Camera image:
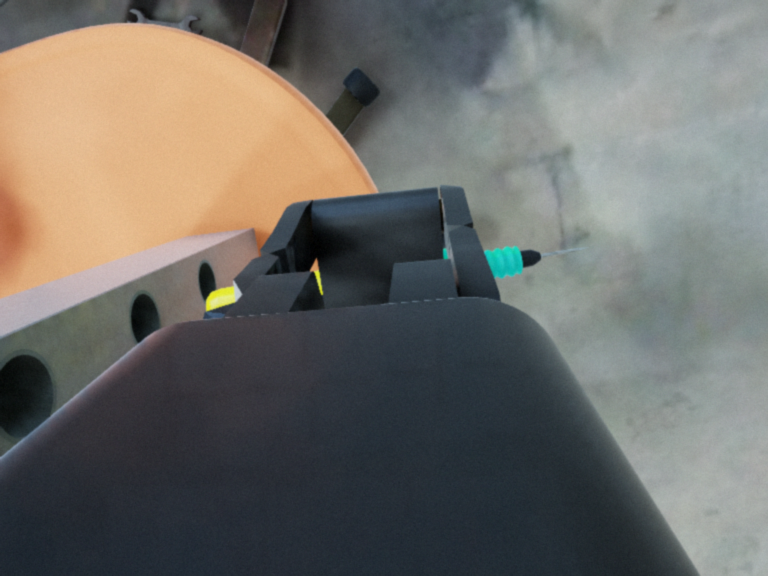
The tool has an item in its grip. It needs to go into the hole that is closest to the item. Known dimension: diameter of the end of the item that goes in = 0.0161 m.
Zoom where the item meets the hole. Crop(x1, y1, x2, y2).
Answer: crop(60, 240, 250, 430)
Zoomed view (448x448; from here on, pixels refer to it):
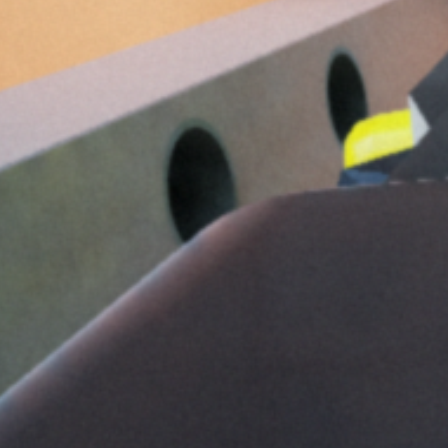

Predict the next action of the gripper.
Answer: Swing the item's rear end 4° toward the bottom of the picture and 8° toward the viewer, pivoting on its leading end. Shift the item 4 mm away from the viewer. Then guide it straight in.
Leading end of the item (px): [351, 176]
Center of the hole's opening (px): [202, 192]
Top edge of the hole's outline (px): [195, 126]
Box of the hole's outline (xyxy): [167, 127, 234, 258]
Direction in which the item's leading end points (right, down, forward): [-0.98, 0.17, -0.09]
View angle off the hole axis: 63°
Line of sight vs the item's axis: 77°
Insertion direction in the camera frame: [-0.99, 0.11, 0.05]
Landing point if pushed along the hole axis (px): [189, 194]
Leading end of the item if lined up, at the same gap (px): [361, 174]
